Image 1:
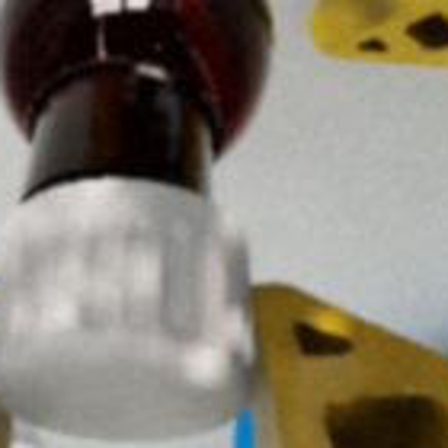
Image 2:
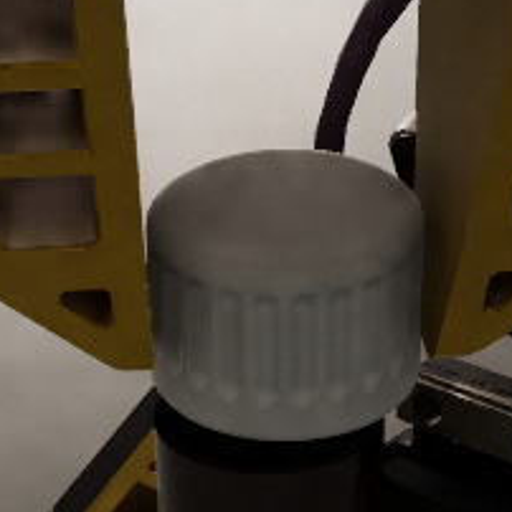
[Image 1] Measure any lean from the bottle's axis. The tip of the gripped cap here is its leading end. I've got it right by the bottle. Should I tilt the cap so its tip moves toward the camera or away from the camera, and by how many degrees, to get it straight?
Tip away from the camera, 5°

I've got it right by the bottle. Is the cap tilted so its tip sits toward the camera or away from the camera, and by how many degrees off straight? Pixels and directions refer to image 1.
Tip toward the camera, 5°

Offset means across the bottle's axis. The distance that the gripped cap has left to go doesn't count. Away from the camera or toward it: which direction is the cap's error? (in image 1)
Toward the camera.

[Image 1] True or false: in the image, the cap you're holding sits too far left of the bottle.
False

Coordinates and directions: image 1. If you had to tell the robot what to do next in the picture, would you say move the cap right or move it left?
I'd say move it left.

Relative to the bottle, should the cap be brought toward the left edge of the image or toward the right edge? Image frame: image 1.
It should be brought toward the left edge.
